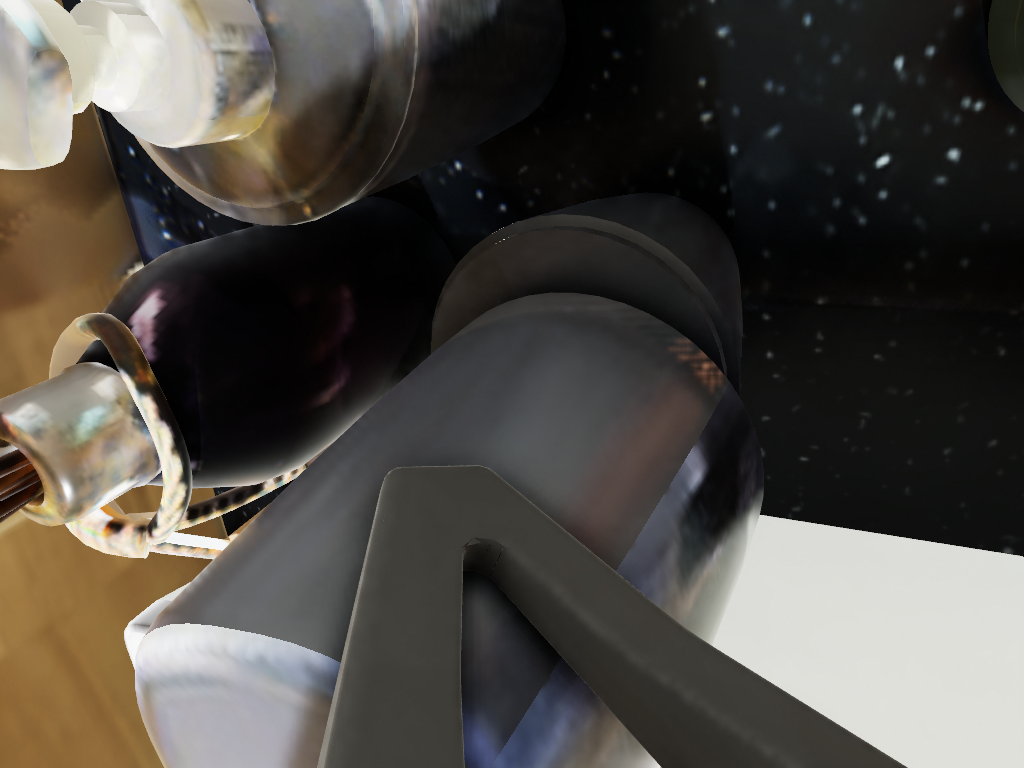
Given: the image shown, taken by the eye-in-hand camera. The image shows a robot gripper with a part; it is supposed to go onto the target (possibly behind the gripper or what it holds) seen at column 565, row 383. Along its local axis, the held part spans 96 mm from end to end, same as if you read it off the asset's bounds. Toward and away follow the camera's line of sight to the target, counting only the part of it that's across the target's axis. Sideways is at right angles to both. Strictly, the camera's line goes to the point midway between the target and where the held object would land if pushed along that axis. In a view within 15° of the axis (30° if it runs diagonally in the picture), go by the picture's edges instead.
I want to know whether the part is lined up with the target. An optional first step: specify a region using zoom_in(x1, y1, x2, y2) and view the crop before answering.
zoom_in(220, 138, 850, 768)
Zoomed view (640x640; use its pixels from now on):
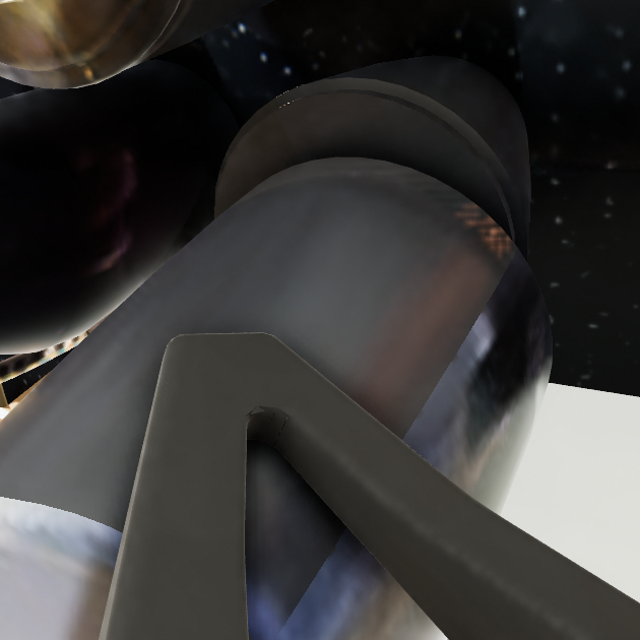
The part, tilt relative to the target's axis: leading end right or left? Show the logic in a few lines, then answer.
Leading end at (363, 329)
50 mm back along its center line: (267, 465)
If it were straight, that would be at (276, 469)
The difference has a component of 9.7 px left
At about 5.68 px/mm, that's 9.7 / 5.68 = 1.7 mm
Its tail end leans asin(1.7 / 50) = 2° that way, so its leading end points right
Answer: right
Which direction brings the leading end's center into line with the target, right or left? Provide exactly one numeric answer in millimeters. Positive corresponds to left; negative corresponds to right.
13.5
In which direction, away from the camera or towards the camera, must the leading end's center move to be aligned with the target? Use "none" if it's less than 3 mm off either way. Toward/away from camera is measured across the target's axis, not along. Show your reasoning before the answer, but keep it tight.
Leading end at (363, 329), target at (351, 249)
Gap along the axis ≈ 10.1 mm
Pushed straight on, it lands at (376, 309)
Its miss has a component of 34.6 px away from the camera
Scale that way ≈ 3.4 px/mm
Offset = 34.6 / 3.4 = 10.2 mm
Answer: towards
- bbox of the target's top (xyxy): [214, 93, 514, 381]
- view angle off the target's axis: 31°
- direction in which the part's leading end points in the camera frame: [0.43, -0.39, 0.82]
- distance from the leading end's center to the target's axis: 16.9 mm
